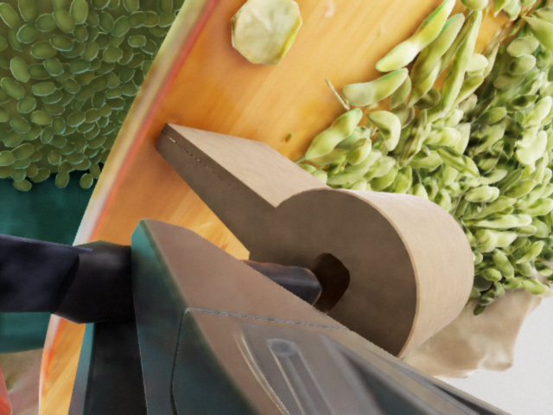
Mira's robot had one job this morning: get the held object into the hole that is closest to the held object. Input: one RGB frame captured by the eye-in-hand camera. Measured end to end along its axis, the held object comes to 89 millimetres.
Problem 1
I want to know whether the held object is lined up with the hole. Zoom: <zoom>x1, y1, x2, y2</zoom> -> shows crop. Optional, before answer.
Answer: <zoom>240, 220, 400, 380</zoom>
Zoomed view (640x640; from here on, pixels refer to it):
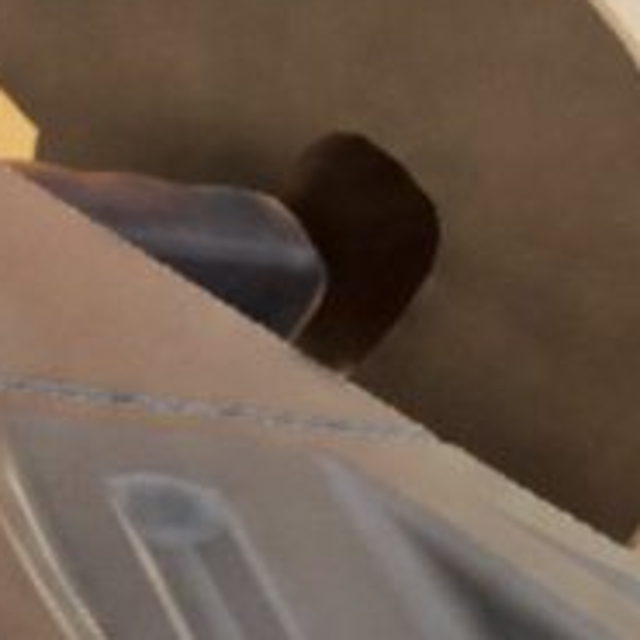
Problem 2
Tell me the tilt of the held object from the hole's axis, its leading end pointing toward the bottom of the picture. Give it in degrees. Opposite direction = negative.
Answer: 13
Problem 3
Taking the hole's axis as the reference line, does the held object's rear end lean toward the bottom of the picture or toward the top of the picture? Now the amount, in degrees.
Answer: up, 13 deg
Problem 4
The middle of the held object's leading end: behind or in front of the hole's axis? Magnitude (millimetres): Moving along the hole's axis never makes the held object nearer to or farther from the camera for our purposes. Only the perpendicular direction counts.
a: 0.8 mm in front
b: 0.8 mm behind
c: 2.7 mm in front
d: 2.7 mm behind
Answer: d
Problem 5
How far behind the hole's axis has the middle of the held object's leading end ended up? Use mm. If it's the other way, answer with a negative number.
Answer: 2.7
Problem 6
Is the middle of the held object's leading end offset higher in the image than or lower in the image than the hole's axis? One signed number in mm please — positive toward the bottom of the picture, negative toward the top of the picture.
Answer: 1.8
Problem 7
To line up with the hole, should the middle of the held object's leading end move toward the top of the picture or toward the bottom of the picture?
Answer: up
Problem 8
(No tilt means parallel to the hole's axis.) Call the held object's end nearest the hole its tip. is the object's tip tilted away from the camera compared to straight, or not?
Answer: no
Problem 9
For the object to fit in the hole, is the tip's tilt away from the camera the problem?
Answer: No
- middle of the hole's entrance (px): (326, 262)
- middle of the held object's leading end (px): (277, 305)
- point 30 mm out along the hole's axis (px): (26, 342)
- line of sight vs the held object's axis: 39 deg
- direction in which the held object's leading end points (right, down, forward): [0.68, 0.18, 0.71]
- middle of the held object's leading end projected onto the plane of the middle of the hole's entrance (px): (298, 299)
